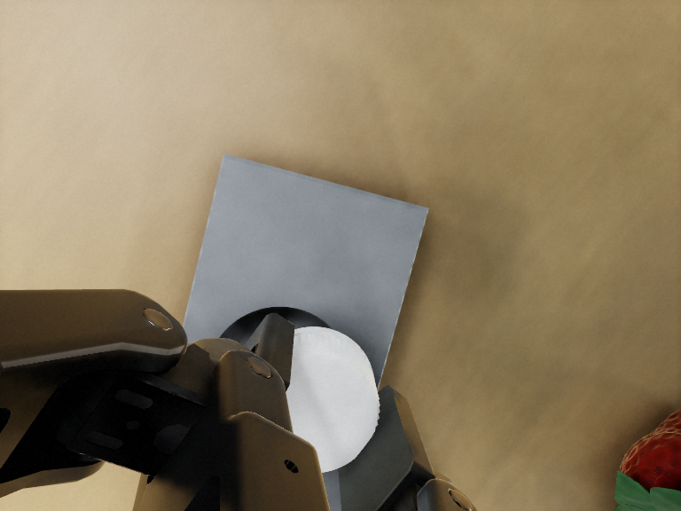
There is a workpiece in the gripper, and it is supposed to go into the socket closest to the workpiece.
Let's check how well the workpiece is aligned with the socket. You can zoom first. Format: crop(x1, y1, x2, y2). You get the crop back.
crop(20, 101, 430, 511)
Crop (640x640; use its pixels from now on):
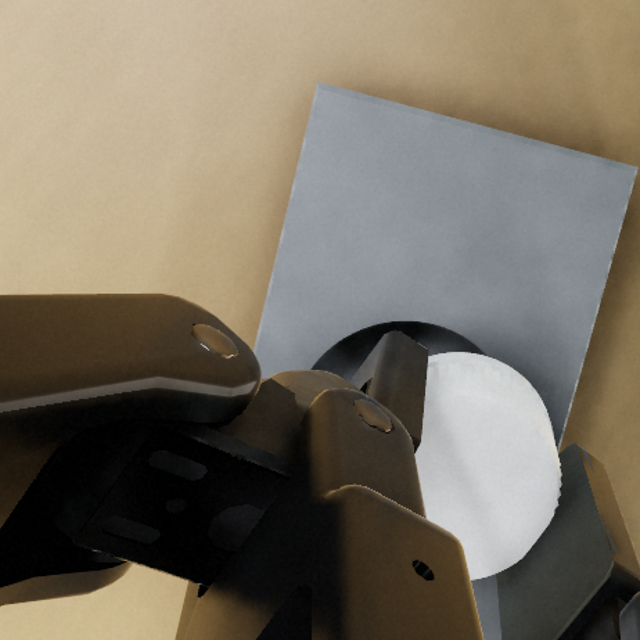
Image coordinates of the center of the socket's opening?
(404, 429)
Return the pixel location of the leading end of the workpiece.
(457, 443)
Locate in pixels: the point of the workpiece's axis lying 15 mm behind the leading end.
(458, 484)
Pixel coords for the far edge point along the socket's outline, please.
(416, 533)
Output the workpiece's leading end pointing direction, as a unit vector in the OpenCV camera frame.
[-0.06, -0.18, 0.98]
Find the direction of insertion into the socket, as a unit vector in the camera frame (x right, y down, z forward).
[-0.11, -0.14, 0.98]
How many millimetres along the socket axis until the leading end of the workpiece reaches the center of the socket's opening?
1.8 mm
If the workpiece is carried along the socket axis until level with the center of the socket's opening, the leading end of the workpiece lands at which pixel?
(456, 439)
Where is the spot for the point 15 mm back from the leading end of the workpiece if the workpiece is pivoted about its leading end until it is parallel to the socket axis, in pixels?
(463, 480)
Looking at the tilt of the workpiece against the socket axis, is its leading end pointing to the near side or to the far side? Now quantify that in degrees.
Near side, 2°
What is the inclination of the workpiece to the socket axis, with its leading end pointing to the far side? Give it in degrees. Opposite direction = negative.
-2
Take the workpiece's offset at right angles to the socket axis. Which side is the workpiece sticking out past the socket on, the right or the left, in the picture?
right
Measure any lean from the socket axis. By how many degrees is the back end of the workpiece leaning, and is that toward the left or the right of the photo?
3°, toward the left.
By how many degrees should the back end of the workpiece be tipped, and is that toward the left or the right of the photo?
3°, toward the right.
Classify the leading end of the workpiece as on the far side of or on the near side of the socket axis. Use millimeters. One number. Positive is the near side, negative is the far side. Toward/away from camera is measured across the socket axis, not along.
-2.9
